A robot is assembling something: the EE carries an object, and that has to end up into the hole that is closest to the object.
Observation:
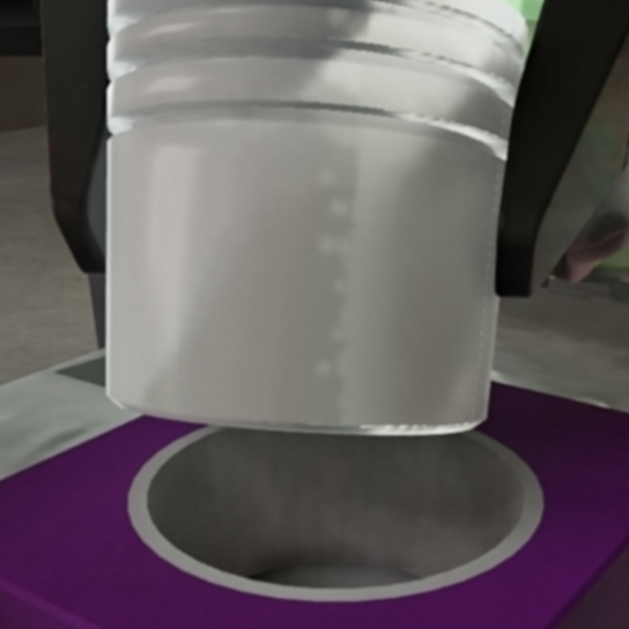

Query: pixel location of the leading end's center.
(297, 411)
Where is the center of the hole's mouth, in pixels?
(334, 485)
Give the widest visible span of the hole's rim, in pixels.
376 px
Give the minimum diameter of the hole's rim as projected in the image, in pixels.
177 px
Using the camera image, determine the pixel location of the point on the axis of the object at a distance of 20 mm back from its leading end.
(307, 235)
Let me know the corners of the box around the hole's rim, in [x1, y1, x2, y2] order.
[146, 411, 523, 588]
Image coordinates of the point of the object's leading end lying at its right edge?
(482, 423)
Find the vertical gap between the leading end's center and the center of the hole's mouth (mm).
9.0 mm
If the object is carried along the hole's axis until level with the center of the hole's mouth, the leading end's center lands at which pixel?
(298, 478)
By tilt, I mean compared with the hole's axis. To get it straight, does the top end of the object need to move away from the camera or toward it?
Toward
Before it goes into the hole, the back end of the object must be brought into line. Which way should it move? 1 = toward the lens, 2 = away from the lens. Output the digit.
1
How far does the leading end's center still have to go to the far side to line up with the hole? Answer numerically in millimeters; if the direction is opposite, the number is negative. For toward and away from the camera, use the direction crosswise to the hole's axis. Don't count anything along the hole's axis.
-1.9
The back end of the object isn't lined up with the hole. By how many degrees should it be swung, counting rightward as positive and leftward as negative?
-4°
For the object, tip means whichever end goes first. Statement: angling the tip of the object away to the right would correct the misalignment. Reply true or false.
true
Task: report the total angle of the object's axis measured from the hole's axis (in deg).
18°
